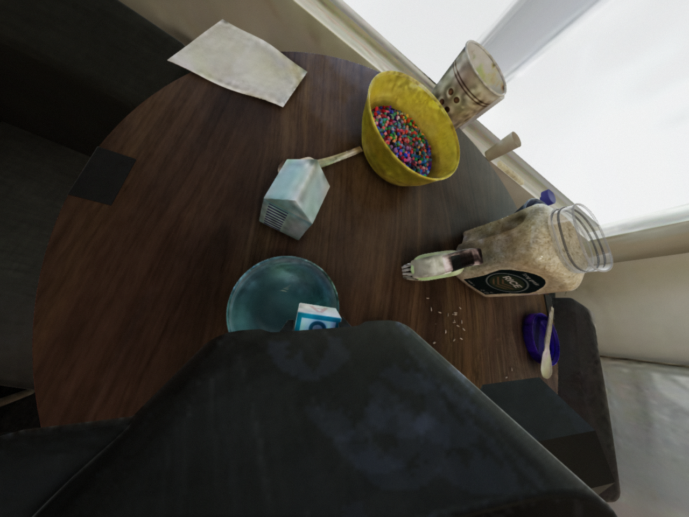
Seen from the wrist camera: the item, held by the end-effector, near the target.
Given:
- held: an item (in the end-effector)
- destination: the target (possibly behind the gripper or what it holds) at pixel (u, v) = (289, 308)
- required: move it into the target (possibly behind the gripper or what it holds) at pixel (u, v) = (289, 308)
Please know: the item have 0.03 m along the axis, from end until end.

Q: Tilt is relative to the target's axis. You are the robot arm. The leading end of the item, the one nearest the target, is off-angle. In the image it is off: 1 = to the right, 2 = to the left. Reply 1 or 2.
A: 1
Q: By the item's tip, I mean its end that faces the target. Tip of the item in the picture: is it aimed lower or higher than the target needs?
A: higher
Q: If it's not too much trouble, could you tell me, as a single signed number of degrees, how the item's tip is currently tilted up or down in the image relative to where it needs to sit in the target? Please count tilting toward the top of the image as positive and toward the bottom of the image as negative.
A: +14°
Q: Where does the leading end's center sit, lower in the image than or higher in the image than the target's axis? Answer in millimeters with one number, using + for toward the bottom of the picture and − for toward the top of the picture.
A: 12.1
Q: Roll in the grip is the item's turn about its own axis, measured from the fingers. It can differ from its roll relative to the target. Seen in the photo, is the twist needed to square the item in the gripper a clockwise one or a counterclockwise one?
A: It's a counterclockwise twist.
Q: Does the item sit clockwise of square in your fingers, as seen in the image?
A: Yes
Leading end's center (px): (314, 323)
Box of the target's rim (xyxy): [229, 257, 337, 365]
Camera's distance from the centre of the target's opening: 18.3 cm
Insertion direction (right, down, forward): [-0.43, 0.24, 0.87]
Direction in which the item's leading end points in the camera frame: [-0.17, 0.01, 0.99]
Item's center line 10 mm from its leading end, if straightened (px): (318, 324)
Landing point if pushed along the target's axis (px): (310, 323)
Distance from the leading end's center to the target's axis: 21.9 mm
